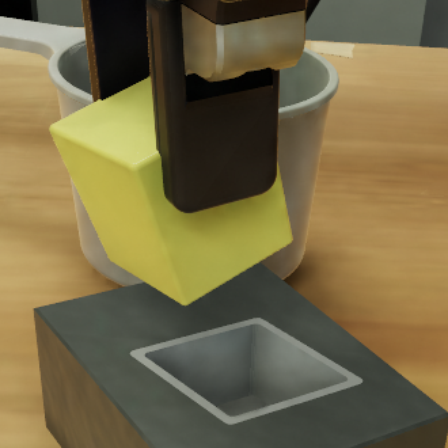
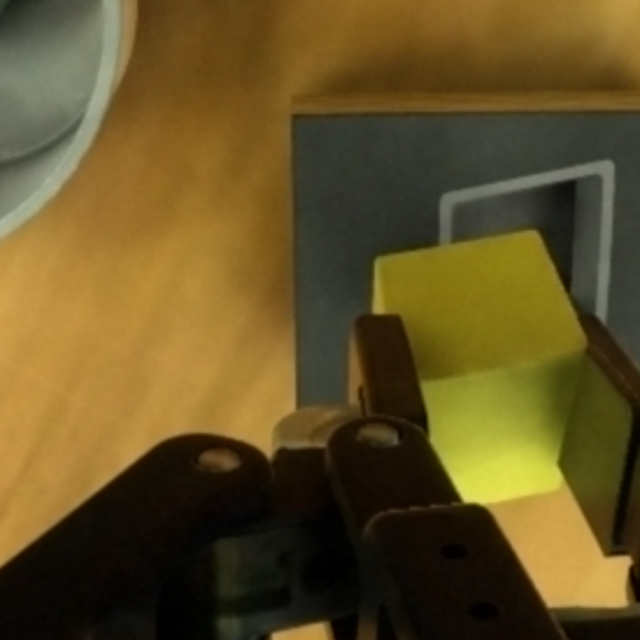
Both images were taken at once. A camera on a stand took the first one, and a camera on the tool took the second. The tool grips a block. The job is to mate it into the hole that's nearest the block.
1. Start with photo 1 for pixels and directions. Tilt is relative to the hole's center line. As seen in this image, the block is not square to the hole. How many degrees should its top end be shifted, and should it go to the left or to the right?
16 degrees, to the right

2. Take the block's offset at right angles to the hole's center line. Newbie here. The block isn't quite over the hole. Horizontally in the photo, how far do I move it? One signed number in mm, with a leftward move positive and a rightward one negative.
-11 mm

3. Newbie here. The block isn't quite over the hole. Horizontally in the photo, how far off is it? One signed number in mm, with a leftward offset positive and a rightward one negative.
+11 mm

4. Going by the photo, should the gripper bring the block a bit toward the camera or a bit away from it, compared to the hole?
A bit toward the camera, 14 mm.

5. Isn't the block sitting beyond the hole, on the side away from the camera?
Yes

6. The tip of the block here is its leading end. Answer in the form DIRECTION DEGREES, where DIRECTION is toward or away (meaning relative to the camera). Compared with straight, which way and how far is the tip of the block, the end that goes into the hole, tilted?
away 11
